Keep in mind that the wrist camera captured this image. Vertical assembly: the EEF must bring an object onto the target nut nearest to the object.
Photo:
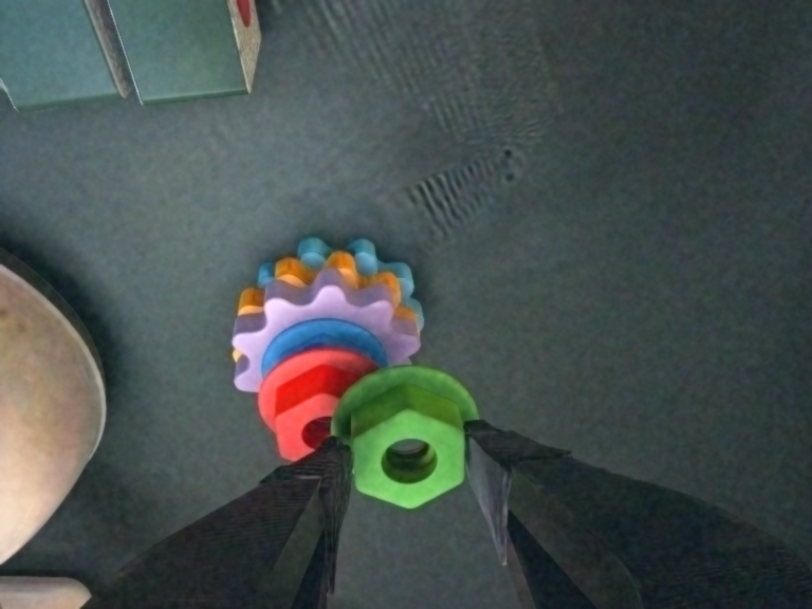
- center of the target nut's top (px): (326, 435)
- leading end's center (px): (404, 425)
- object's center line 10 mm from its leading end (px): (408, 452)
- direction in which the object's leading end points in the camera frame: [-0.08, -0.44, 0.90]
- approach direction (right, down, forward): [-0.10, -0.60, 0.79]
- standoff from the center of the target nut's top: 0.5 cm
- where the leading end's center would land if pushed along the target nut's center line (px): (402, 411)
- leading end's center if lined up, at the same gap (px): (327, 450)
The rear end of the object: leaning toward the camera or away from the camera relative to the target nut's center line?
toward
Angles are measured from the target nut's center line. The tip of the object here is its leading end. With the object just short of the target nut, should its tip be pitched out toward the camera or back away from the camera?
Out toward the camera
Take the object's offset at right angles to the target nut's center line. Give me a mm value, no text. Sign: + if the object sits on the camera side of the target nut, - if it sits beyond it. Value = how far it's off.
6
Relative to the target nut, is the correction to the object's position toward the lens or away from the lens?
Away from the lens
